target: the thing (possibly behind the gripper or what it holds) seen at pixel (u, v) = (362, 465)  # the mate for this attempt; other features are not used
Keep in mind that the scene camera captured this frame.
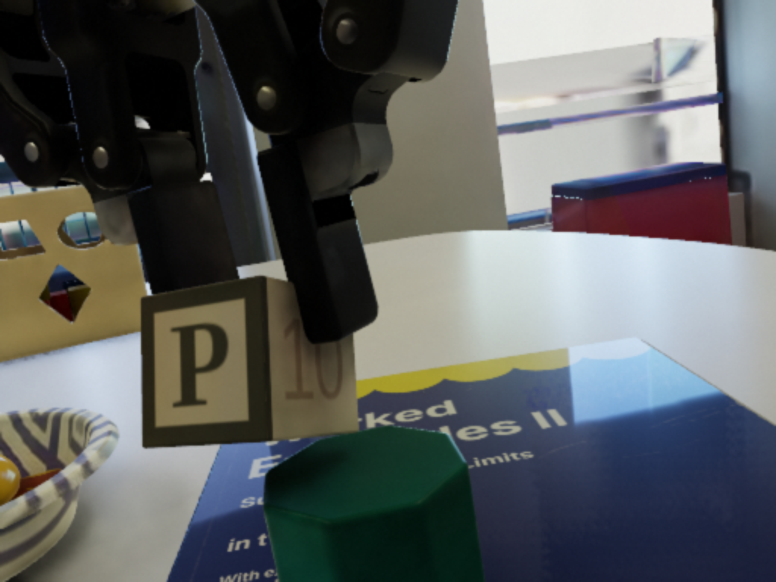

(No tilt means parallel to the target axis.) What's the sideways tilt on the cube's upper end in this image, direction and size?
Right, 8°

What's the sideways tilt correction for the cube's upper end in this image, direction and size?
Left, 8°

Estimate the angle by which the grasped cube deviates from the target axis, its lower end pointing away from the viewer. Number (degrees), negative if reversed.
-21

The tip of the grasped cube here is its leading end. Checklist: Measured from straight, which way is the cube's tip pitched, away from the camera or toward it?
The tip is pitched 21° toward the camera.

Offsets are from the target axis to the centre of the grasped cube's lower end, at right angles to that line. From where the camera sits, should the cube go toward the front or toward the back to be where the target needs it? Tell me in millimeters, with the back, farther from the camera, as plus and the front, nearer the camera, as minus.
-4.7 mm

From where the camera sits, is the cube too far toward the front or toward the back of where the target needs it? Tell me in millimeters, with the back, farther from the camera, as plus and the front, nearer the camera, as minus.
+4.7 mm
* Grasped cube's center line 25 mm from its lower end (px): [251, 312]
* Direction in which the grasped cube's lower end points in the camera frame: [0.07, 0.98, -0.17]
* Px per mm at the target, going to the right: 5.2
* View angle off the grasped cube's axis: 89°
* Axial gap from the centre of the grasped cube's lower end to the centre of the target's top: 7.8 mm
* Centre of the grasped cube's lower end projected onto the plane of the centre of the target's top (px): [263, 476]
